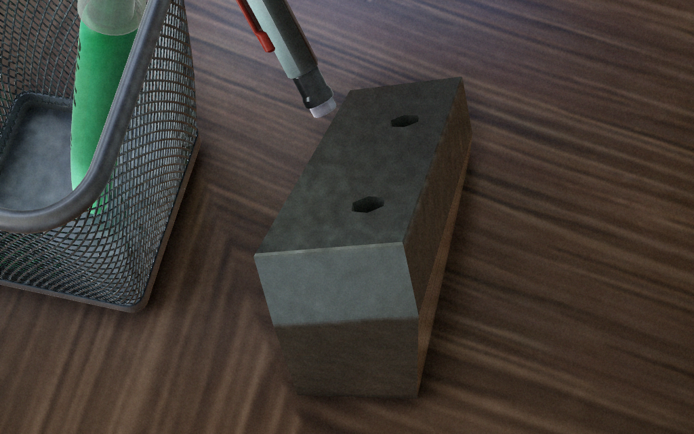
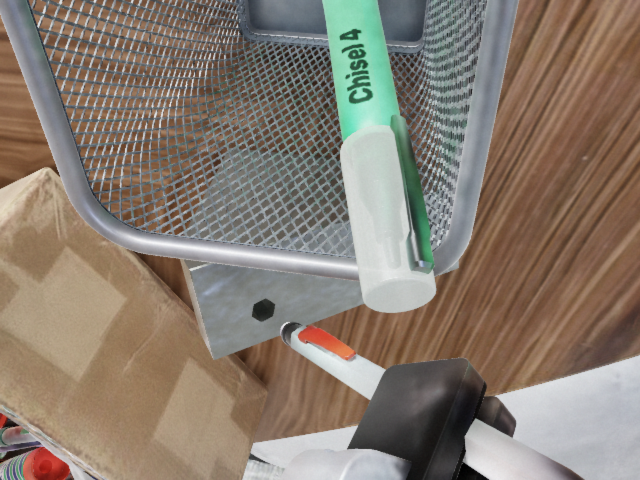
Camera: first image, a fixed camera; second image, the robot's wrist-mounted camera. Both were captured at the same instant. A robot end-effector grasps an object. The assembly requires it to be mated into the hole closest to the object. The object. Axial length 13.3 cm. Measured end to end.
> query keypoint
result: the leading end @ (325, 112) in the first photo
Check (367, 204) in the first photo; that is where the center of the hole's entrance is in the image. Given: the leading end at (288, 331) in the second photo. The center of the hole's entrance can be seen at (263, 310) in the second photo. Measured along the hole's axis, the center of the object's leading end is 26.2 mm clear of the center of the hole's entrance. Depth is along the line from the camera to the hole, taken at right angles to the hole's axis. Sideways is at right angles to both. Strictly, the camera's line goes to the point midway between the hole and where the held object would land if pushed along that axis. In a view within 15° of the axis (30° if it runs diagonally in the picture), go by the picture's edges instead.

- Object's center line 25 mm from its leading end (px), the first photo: (278, 22)
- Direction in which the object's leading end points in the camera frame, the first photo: [0.45, 0.84, 0.29]
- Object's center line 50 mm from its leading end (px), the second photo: (359, 374)
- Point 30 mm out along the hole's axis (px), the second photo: (294, 351)
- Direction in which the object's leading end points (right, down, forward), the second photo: [-0.40, -0.07, 0.91]
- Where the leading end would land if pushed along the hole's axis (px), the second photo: (262, 296)
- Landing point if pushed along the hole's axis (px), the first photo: (347, 205)
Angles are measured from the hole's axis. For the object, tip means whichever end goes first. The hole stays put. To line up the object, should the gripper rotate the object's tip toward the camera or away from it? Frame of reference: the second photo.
Rotate the tip 14° toward the camera.
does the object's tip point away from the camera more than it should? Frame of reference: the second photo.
yes
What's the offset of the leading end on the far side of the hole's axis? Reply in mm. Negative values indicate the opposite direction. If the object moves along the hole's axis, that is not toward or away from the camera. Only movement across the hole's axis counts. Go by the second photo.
-5
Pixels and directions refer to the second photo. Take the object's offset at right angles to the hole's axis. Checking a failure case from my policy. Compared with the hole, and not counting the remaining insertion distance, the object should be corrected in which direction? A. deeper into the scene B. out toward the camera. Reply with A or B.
A
